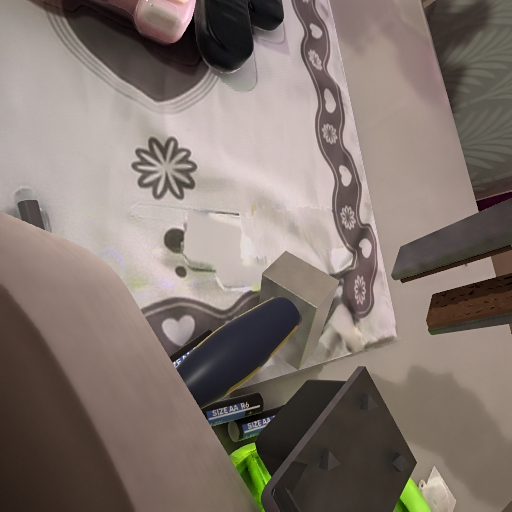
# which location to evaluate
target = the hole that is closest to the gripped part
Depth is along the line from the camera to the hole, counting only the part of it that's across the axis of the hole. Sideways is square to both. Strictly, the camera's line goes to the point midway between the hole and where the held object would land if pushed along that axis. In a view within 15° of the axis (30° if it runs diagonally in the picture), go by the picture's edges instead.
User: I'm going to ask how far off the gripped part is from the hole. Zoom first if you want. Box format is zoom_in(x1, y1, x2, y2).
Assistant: zoom_in(140, 210, 410, 480)
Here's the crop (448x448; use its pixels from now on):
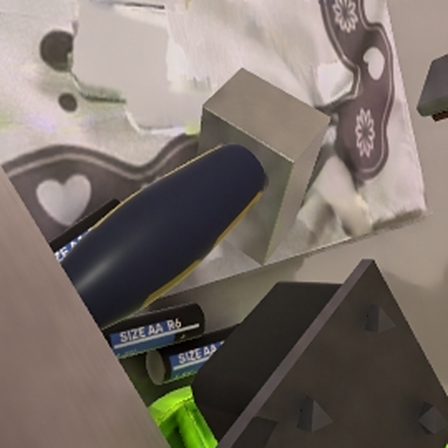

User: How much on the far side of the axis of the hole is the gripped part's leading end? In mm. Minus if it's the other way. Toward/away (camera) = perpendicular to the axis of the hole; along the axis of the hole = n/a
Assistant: -18.7

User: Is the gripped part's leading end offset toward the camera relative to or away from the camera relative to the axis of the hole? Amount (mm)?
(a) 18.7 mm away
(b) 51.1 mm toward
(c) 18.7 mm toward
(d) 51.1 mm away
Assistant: c

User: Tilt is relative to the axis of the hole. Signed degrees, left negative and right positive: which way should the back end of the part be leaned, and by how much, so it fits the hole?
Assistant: +8.5°

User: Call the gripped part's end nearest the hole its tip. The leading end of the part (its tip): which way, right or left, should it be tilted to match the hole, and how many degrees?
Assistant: Left, 8.5°
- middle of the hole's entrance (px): [240, 168]
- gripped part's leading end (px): [246, 166]
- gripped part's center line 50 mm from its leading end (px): [138, 251]
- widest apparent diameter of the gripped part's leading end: 58 px
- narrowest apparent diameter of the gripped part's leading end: 32 px
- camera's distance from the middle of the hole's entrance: 23.5 cm
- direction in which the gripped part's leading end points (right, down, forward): [0.70, -0.43, 0.57]

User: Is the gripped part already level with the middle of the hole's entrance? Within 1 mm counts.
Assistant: no
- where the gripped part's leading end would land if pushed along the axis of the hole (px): [261, 149]
